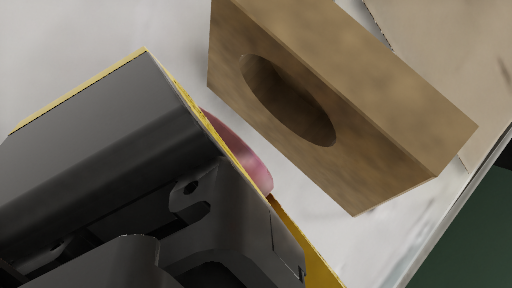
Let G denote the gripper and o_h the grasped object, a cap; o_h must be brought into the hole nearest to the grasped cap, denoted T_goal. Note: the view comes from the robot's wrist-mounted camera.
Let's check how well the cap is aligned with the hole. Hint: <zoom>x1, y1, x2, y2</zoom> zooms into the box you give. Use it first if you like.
<zoom>130, 0, 390, 260</zoom>
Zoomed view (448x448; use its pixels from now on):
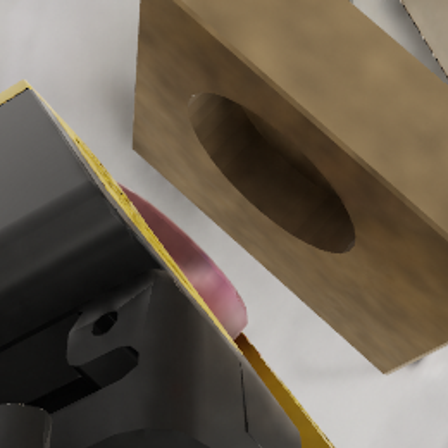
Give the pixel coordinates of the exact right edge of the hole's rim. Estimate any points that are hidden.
[348, 251]
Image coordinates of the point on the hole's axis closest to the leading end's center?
[180, 268]
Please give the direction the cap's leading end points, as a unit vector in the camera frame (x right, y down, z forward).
[0.66, -0.71, 0.23]
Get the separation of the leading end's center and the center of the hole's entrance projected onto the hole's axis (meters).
0.021 m
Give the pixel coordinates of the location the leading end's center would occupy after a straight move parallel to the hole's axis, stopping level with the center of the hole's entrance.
[262, 154]
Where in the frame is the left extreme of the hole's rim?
[189, 99]
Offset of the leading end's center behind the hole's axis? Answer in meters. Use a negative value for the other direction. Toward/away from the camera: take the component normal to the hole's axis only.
-0.005
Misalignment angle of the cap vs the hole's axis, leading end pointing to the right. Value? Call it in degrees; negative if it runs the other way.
-1
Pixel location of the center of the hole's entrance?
[269, 175]
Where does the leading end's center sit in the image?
[171, 249]
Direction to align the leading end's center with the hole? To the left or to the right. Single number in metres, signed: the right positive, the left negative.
0.003
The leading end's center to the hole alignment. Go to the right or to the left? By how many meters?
right, 0.003 m
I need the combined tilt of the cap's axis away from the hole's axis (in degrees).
1°
